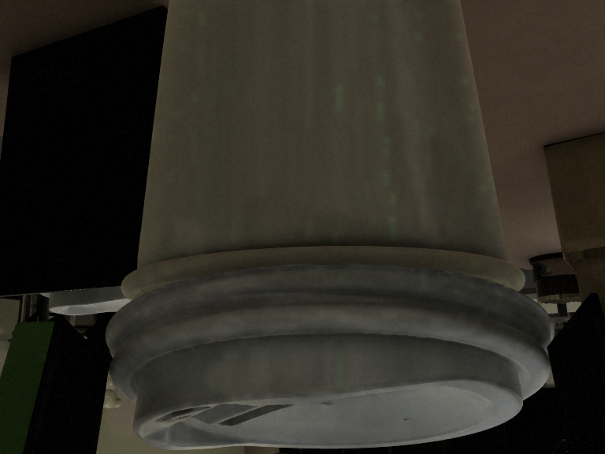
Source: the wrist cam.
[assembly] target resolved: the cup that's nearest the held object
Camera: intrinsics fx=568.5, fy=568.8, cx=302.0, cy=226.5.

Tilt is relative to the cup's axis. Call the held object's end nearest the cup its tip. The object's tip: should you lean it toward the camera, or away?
toward

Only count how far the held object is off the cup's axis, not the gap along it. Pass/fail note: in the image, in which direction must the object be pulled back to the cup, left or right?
Left

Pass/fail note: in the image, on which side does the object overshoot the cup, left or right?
Right

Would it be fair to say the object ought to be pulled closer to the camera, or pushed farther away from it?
pushed
